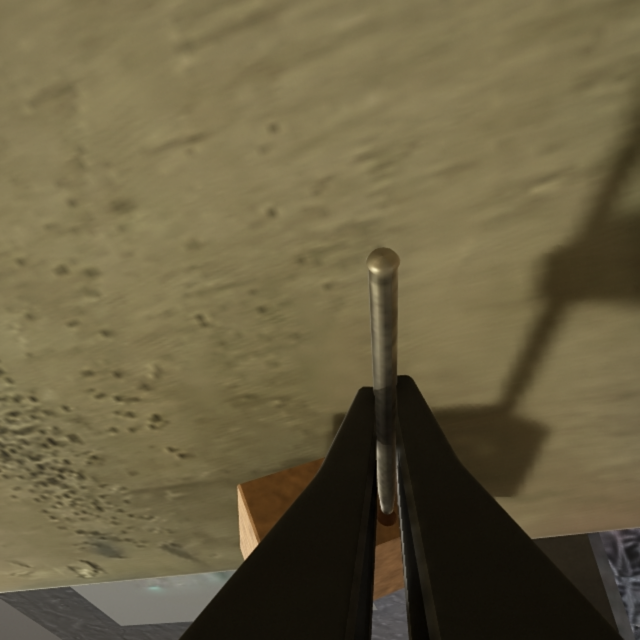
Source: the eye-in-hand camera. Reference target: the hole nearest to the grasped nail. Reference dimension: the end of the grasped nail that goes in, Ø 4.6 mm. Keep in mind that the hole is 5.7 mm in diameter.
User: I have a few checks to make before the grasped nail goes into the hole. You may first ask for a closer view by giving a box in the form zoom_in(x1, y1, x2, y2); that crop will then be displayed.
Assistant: zoom_in(320, 440, 430, 550)
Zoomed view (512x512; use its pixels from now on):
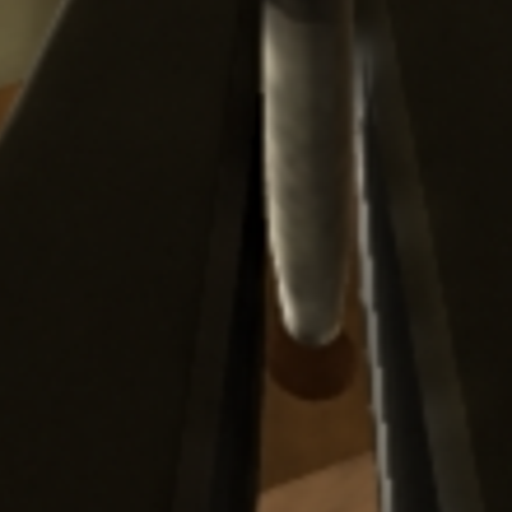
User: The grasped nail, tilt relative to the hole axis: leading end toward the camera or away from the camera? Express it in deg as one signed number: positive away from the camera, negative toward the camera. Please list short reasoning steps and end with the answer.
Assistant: If it were straight, the grasped nail would be seen about 32° from end-on
It's seen about 22° from end-on
Its back end leans 32 - 22 = 10° toward the camera, so its leading end points away from the camera
Final answer: 10
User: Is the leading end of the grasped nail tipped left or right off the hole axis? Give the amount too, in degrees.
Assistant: Right, 6°
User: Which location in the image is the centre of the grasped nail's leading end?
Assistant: (313, 320)
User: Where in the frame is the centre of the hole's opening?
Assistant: (310, 357)
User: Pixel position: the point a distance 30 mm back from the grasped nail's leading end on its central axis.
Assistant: (308, 84)
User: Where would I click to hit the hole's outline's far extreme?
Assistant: (321, 316)
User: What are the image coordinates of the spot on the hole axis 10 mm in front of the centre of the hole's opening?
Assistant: (335, 266)
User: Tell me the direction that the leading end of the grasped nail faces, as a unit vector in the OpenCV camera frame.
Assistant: [0.10, 0.65, 0.75]
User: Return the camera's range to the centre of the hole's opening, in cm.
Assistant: 16.9 cm
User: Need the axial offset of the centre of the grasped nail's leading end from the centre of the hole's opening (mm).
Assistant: 4.0 mm
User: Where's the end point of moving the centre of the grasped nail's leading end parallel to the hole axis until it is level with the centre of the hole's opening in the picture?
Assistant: (303, 355)
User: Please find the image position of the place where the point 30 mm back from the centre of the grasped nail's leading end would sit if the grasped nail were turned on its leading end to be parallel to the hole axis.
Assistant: (396, 9)
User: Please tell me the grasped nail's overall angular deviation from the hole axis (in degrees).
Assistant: 13°
